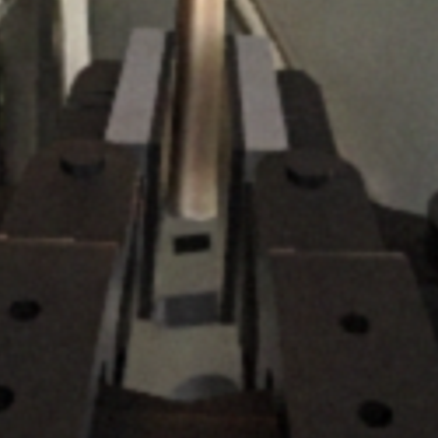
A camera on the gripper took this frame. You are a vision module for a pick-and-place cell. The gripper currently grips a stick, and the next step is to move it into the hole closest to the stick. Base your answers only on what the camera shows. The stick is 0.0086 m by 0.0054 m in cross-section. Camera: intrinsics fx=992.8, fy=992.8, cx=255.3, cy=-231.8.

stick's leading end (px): [190, 212]
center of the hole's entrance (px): [198, 309]
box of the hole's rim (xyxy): [158, 289, 238, 327]
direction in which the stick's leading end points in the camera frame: [-0.06, 1.00, 0.01]
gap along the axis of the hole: 15.7 mm
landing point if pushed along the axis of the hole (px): [197, 315]

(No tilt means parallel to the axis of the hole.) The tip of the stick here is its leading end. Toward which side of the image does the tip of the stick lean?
Left

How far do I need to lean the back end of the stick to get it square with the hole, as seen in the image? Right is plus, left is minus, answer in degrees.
-7°

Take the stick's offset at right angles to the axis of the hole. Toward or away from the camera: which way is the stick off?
Toward the camera
